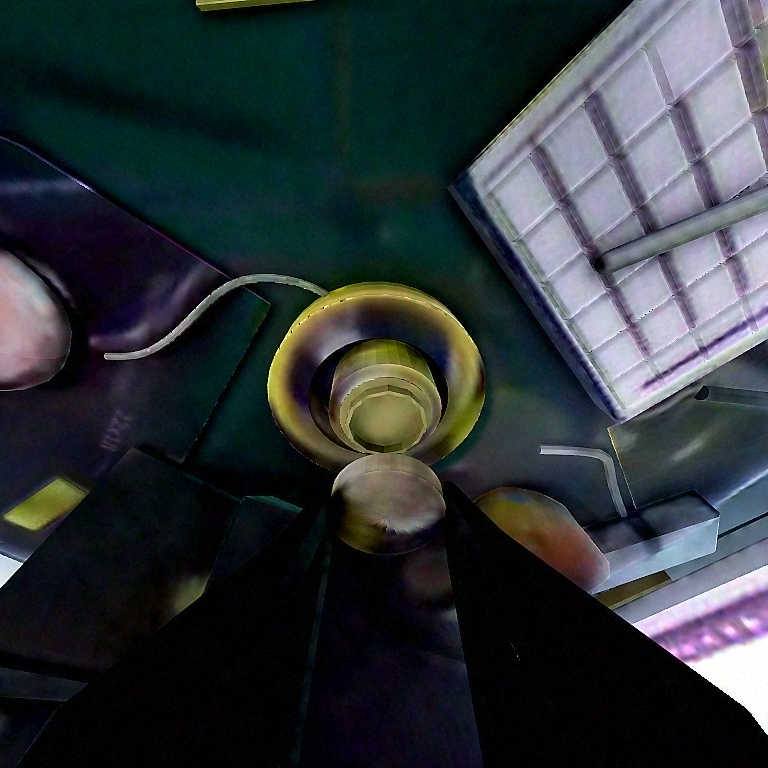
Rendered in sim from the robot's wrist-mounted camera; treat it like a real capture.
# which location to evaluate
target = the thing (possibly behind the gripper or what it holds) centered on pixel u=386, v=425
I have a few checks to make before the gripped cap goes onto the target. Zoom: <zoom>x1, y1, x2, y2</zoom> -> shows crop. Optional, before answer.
<zoom>250, 380, 490, 620</zoom>
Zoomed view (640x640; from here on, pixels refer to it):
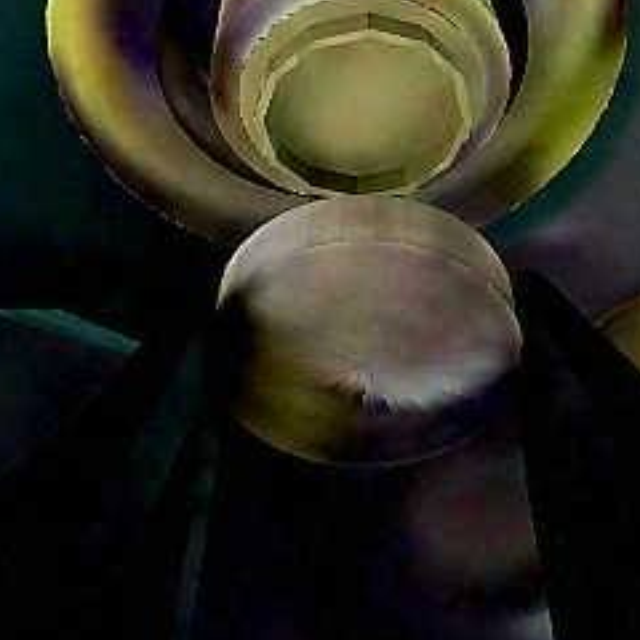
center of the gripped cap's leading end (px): [365, 312]
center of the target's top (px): [364, 121]
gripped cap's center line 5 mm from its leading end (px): [365, 342]
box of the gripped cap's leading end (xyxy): [217, 194, 512, 414]
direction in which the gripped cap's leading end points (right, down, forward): [0.00, -0.44, 0.90]
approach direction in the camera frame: [-0.05, -0.51, 0.86]
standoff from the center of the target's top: 28 mm
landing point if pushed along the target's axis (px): [355, 173]
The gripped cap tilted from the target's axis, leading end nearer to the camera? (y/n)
no
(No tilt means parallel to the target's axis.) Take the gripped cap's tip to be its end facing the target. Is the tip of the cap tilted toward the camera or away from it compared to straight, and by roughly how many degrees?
Away from the camera, 5°
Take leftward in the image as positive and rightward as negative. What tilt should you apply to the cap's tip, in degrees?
3°
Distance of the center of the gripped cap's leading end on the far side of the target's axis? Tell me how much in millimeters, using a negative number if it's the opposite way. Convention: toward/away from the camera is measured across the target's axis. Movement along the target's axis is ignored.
11
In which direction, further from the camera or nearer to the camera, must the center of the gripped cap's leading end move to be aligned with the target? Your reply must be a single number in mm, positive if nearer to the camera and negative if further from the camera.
11
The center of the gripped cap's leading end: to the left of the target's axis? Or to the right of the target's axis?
left
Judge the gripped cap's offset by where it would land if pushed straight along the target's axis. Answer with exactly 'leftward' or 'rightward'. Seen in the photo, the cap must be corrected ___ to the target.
rightward
